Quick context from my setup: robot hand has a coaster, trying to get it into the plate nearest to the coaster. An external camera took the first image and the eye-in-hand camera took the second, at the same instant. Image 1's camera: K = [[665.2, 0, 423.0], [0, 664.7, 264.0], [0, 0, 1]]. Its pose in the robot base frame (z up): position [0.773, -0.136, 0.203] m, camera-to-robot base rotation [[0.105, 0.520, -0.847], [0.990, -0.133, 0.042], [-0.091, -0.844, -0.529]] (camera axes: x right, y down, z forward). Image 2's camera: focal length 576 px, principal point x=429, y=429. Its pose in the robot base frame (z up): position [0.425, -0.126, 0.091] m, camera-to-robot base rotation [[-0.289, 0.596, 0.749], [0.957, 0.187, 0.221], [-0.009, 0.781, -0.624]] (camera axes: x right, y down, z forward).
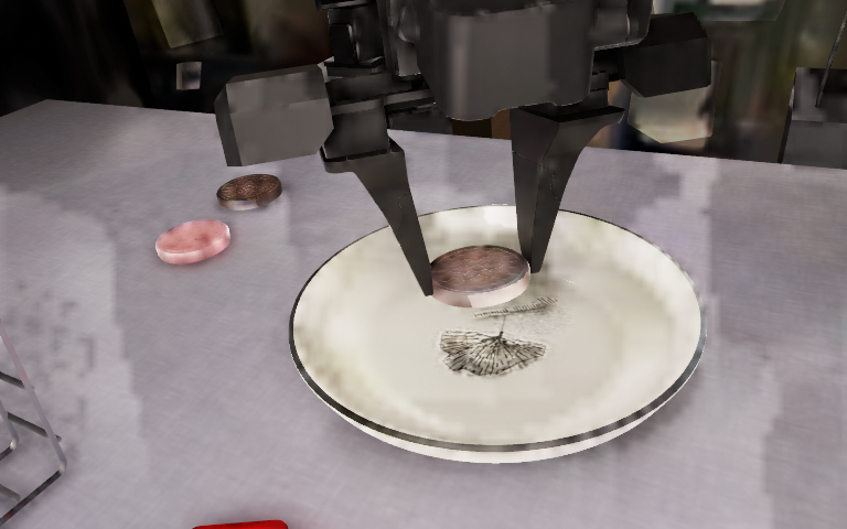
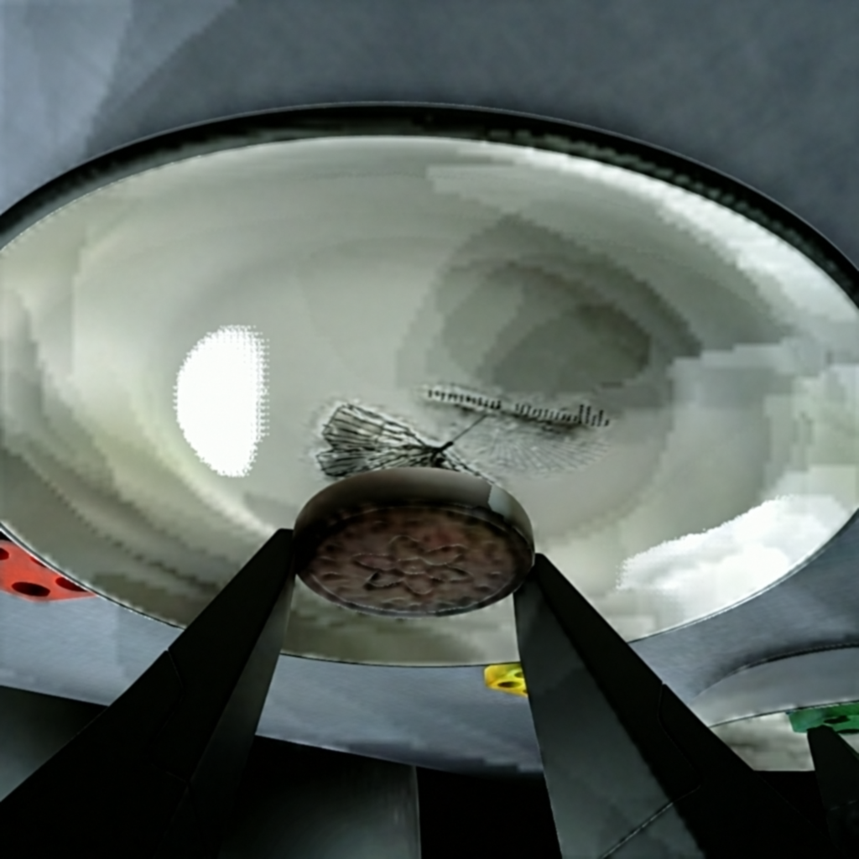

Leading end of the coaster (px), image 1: x=477, y=281
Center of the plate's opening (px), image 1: x=488, y=297
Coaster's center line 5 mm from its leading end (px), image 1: x=477, y=272
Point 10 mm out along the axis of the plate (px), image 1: x=487, y=278
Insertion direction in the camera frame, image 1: [0.09, 0.84, 0.53]
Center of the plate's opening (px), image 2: x=416, y=543
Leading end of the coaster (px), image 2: x=413, y=534
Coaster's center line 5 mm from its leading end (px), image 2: x=413, y=556
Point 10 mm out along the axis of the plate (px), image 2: x=415, y=587
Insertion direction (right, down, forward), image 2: [0.01, -0.78, 0.62]
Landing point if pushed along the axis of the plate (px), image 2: x=413, y=522
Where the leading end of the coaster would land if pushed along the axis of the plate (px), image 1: x=478, y=287
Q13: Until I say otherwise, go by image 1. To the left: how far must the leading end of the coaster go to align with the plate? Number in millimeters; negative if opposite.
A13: -4.5
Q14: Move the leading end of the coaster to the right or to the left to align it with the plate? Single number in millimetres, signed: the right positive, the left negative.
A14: +4.5
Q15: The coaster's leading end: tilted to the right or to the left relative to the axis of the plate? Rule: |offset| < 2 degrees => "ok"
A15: ok
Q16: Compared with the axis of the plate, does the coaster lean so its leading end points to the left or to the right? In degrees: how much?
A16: 1 degree right
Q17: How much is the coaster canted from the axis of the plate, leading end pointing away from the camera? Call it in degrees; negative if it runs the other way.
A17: -4
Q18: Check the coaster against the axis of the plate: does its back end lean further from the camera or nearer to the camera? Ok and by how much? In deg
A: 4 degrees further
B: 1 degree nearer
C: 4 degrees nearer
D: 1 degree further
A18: A
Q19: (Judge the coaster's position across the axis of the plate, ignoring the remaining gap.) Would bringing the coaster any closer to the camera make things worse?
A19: No
